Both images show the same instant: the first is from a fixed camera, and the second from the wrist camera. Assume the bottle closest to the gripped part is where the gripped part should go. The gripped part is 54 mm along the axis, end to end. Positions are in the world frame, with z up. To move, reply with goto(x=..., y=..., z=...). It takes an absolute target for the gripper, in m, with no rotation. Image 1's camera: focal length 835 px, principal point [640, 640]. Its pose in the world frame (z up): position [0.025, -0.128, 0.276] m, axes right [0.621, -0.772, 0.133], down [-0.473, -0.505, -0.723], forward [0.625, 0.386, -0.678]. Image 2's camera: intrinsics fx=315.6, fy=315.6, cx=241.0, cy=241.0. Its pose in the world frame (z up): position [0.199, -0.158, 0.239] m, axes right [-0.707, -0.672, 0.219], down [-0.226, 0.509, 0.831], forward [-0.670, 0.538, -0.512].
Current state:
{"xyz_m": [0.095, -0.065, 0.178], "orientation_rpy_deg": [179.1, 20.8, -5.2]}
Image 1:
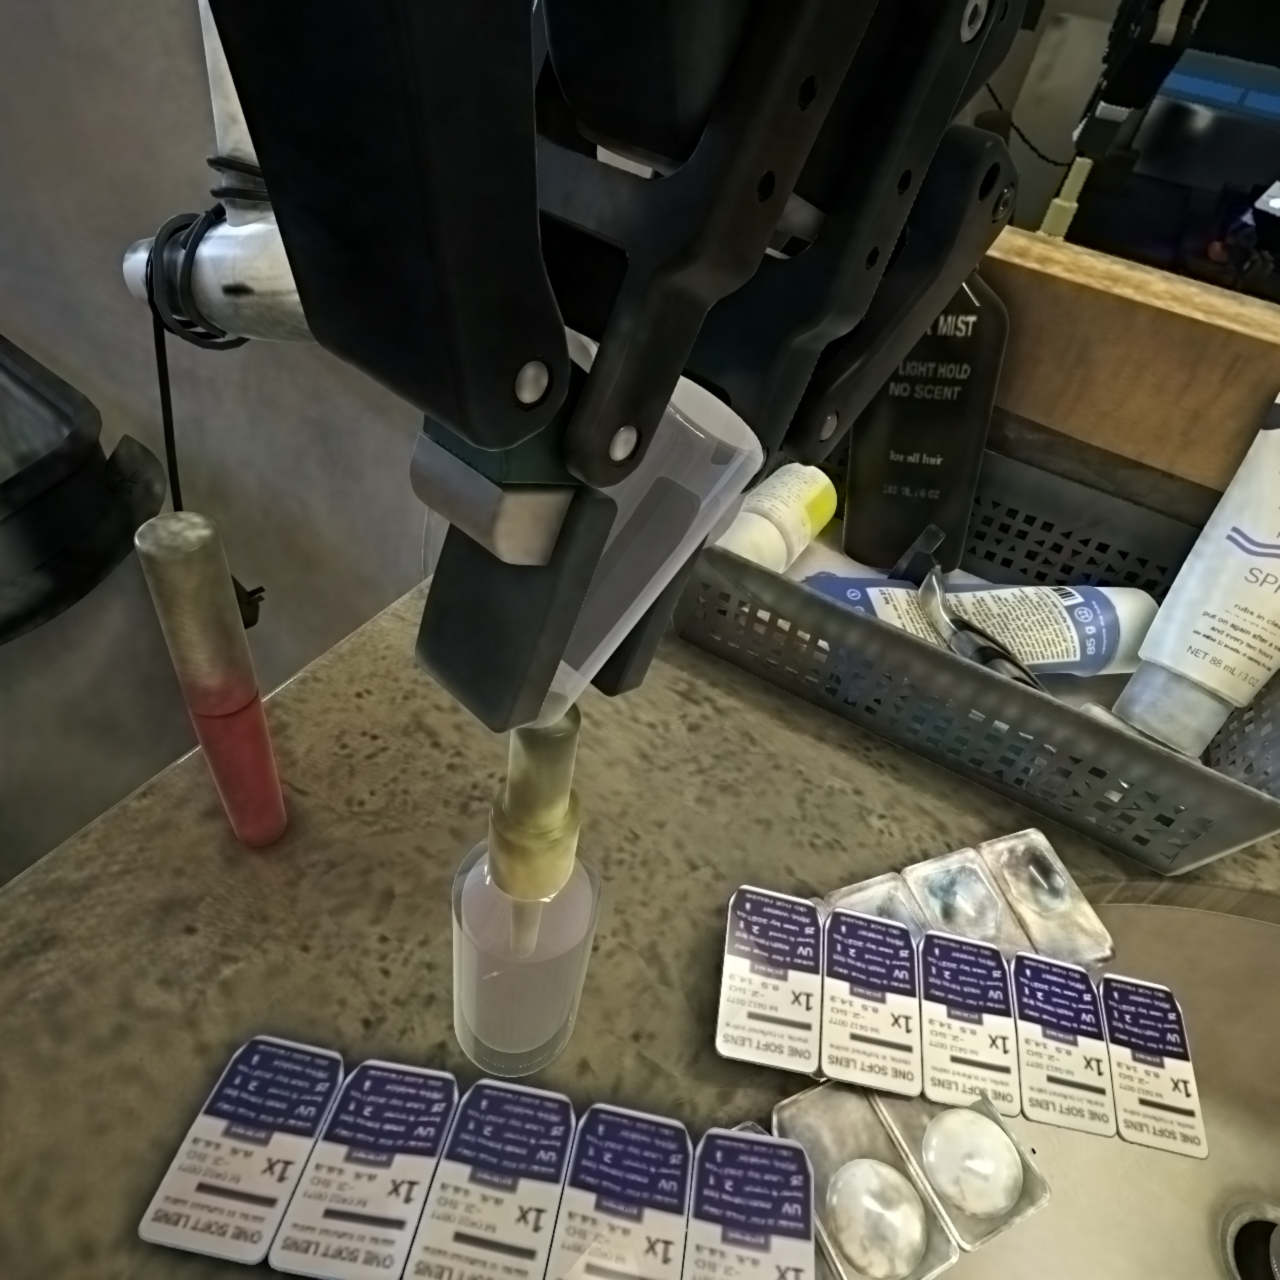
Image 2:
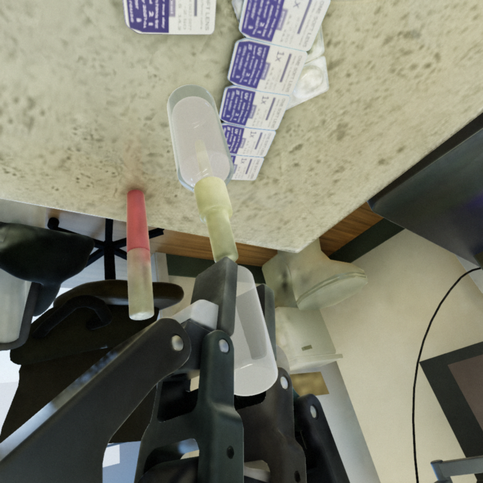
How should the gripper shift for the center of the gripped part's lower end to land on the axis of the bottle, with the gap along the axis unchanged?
goto(x=0.100, y=-0.069, z=0.178)
